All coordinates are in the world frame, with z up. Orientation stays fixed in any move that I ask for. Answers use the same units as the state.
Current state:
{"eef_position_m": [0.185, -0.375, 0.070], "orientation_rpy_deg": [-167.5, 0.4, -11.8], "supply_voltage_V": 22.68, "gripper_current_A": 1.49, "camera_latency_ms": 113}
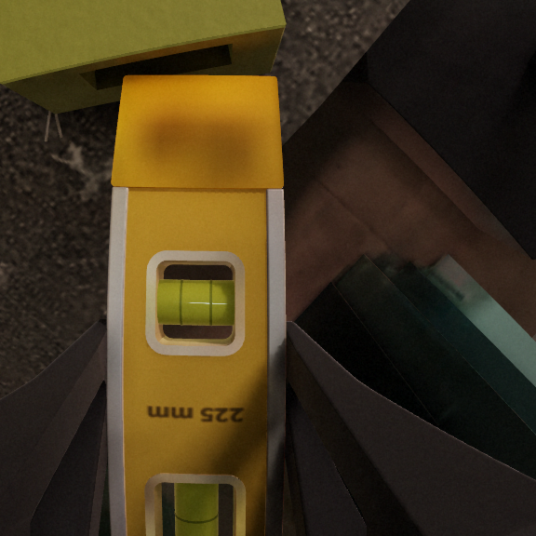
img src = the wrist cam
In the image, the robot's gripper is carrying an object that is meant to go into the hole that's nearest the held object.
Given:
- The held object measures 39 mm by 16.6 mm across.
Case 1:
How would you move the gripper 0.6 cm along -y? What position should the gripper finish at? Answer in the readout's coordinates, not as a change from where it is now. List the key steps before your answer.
Now at [0.185, -0.375, 0.070]
Move by [0.000, -0.006, 0.000]
x: 0.185 + 0.000 = 0.185
y: -0.375 - 0.006 = -0.381
z: 0.070 + 0.000 = 0.070
Answer: [0.185, -0.381, 0.070]
